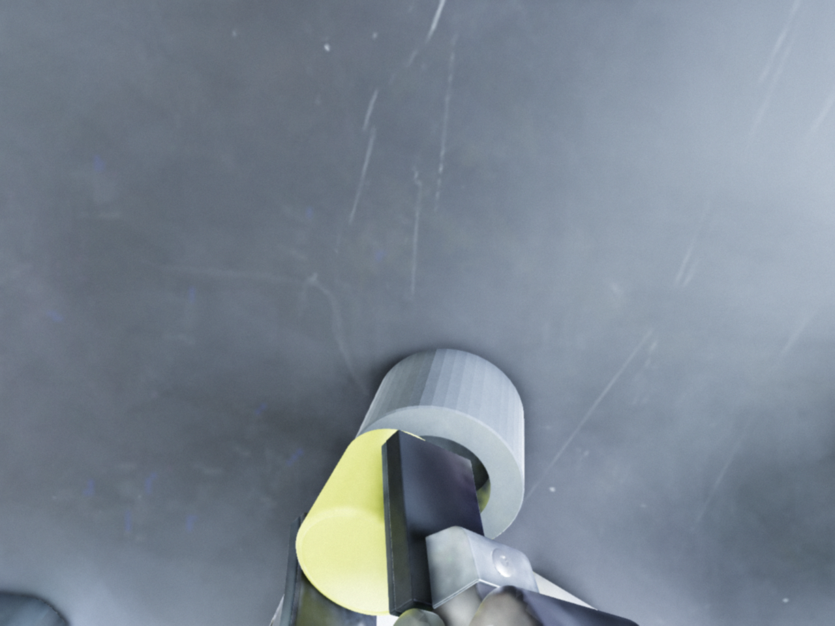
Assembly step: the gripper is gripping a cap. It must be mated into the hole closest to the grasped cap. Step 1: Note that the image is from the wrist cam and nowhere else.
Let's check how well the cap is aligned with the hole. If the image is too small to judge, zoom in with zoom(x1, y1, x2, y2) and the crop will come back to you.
zoom(210, 286, 550, 626)
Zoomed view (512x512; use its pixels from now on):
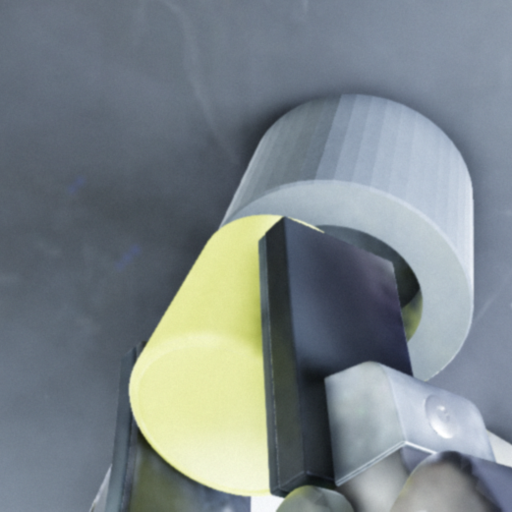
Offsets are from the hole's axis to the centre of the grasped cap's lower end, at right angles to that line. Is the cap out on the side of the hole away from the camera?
No
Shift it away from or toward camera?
Away
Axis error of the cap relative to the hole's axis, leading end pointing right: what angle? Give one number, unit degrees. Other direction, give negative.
4
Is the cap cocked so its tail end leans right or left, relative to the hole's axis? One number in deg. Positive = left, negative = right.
4
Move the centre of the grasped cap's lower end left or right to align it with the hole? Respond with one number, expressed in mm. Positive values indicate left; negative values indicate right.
-9.6
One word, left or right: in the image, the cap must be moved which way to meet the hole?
right
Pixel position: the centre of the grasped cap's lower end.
(281, 288)
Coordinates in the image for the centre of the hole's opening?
(335, 297)
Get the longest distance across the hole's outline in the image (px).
173 px
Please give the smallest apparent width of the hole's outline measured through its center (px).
135 px
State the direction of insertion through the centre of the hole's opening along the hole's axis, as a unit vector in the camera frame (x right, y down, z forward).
[0.17, -0.38, 0.91]
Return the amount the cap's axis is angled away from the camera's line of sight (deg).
43°
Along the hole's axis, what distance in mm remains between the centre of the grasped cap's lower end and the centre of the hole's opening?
7.5 mm
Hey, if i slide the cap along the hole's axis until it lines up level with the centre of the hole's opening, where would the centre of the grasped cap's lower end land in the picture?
(290, 261)
